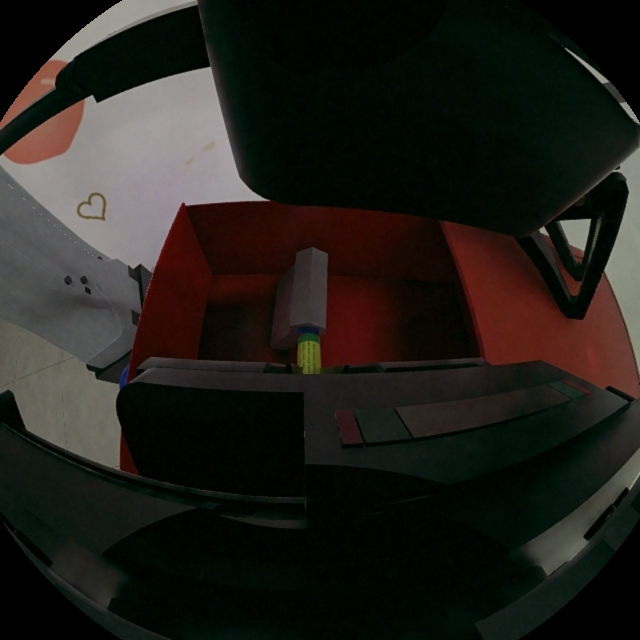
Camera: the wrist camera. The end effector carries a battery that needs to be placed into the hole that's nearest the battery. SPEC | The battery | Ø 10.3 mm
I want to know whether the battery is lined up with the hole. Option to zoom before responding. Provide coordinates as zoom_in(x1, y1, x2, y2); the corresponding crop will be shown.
zoom_in(250, 300, 350, 400)
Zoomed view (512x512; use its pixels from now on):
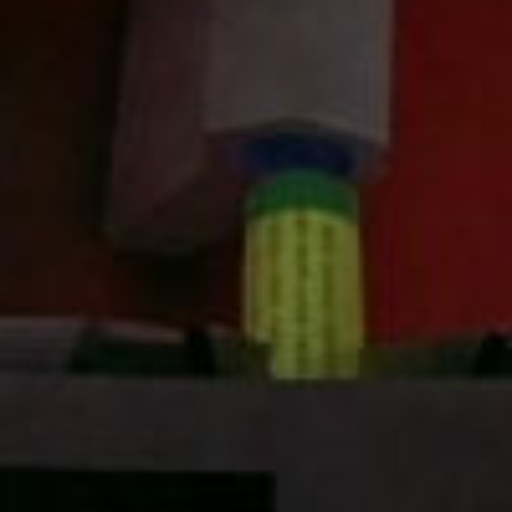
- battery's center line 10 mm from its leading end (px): (302, 283)
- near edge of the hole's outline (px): (295, 134)

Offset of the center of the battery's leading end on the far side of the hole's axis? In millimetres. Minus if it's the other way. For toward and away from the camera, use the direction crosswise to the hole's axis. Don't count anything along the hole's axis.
+1.6
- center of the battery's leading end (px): (301, 187)
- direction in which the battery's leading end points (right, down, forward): [-0.03, -0.82, 0.57]

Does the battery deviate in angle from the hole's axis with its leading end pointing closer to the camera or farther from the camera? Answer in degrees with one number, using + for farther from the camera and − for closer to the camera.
+10

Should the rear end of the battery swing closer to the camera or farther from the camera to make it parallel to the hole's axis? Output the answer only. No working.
farther
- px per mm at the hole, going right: 10.8
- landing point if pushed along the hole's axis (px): (302, 166)
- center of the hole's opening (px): (294, 159)
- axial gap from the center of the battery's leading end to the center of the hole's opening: 2.2 mm

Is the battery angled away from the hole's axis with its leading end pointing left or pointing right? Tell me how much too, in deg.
3° left
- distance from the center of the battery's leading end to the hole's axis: 1.8 mm
